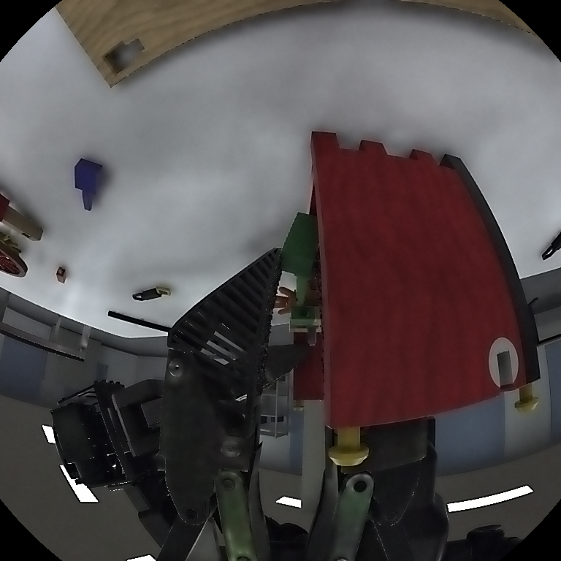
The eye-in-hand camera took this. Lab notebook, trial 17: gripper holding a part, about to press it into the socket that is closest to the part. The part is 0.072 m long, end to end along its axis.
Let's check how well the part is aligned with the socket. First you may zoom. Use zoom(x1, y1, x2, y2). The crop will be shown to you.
zoom(250, 250, 350, 350)
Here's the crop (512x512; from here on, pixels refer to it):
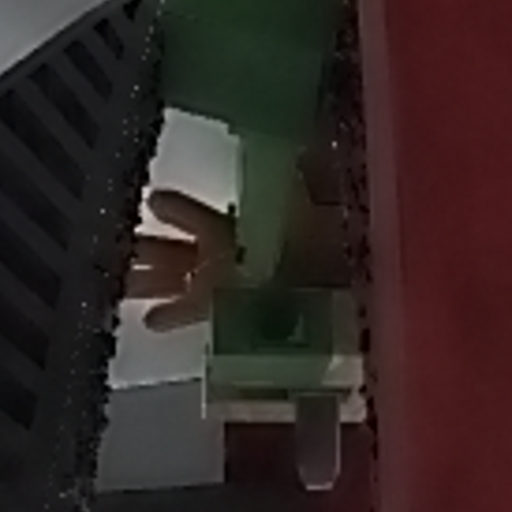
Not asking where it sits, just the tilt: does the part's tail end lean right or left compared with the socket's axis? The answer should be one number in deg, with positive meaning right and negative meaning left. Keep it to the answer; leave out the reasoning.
-1
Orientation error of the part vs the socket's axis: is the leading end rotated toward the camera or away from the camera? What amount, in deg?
Toward, 5°
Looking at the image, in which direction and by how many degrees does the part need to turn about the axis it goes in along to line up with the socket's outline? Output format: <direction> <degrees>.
counterclockwise 17
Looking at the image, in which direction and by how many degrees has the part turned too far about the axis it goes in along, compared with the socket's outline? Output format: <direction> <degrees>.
clockwise 17
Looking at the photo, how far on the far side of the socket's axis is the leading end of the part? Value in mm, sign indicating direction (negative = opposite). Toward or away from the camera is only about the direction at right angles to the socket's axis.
4.6
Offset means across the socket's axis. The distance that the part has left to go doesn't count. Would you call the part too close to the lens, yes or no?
No
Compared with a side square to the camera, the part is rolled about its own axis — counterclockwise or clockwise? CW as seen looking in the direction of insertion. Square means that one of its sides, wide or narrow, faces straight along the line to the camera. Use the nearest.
Clockwise
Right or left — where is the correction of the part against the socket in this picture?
Right
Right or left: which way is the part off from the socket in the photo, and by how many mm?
Left, 4.5 mm
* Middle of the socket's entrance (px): [281, 322]
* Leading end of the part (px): [255, 274]
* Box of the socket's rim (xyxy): [256, 301, 306, 342]
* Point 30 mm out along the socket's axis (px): [306, 226]
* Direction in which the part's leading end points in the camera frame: [0.01, 0.52, 0.85]
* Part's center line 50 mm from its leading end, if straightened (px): [292, 68]
